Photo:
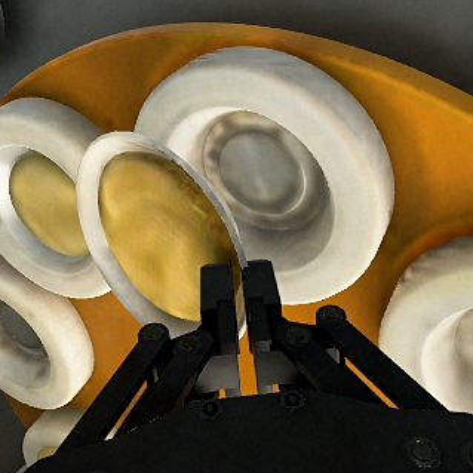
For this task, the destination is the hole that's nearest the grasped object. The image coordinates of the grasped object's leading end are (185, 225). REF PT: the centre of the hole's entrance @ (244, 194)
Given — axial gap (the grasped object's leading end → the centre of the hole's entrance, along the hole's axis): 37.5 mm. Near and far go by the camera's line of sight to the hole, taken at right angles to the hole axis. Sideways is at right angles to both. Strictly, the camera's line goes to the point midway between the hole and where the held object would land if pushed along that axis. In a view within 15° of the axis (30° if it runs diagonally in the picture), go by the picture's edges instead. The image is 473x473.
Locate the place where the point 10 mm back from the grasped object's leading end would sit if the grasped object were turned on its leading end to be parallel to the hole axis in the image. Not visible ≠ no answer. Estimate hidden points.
(168, 242)
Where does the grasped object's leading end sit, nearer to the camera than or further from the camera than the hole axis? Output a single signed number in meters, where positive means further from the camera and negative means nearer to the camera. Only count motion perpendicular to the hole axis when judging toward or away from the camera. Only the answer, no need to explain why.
-0.0059
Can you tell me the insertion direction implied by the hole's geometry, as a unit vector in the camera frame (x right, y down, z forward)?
[0.47, -0.39, 0.79]
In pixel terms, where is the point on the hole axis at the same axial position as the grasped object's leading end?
(193, 250)
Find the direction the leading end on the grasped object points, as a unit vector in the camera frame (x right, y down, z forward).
[0.64, -0.33, 0.70]
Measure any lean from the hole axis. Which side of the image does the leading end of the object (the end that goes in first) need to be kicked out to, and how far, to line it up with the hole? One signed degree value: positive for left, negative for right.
9.7°
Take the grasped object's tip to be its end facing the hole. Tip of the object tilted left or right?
Right
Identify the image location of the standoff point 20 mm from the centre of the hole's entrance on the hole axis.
(219, 222)
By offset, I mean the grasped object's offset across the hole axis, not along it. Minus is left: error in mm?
-7.5 mm
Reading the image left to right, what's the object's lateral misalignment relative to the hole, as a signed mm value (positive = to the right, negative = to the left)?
-7.5 mm
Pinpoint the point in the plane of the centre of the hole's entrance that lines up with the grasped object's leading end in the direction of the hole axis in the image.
(238, 171)
